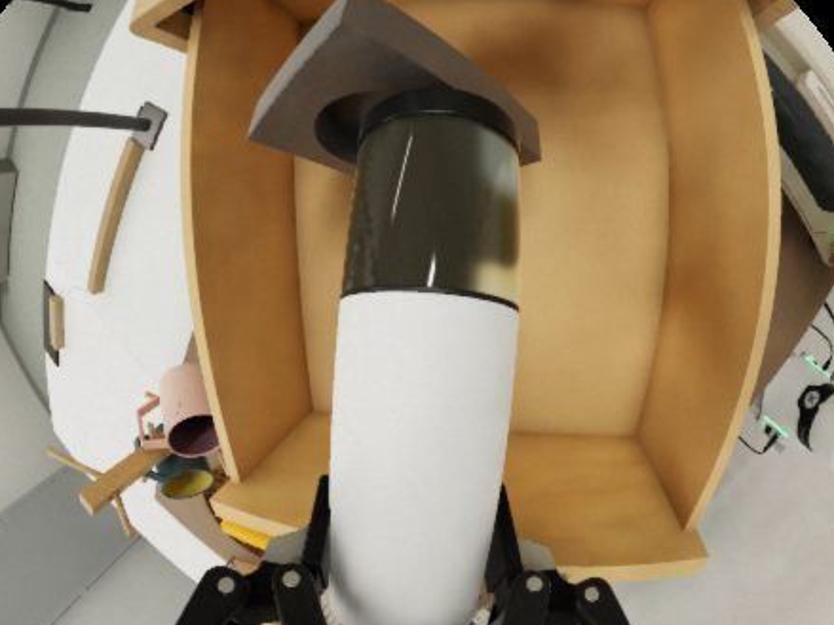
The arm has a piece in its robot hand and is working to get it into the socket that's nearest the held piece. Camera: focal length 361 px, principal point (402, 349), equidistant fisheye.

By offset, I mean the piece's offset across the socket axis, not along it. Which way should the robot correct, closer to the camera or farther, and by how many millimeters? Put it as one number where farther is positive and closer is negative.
+17.5 mm
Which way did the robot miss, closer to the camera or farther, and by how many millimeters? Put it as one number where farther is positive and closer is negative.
-17.5 mm
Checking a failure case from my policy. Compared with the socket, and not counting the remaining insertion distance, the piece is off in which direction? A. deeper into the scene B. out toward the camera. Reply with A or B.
B
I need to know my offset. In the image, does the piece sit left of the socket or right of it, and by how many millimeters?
Right of it, 22.9 mm
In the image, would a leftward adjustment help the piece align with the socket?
Yes
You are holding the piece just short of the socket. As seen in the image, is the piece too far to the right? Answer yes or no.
Yes
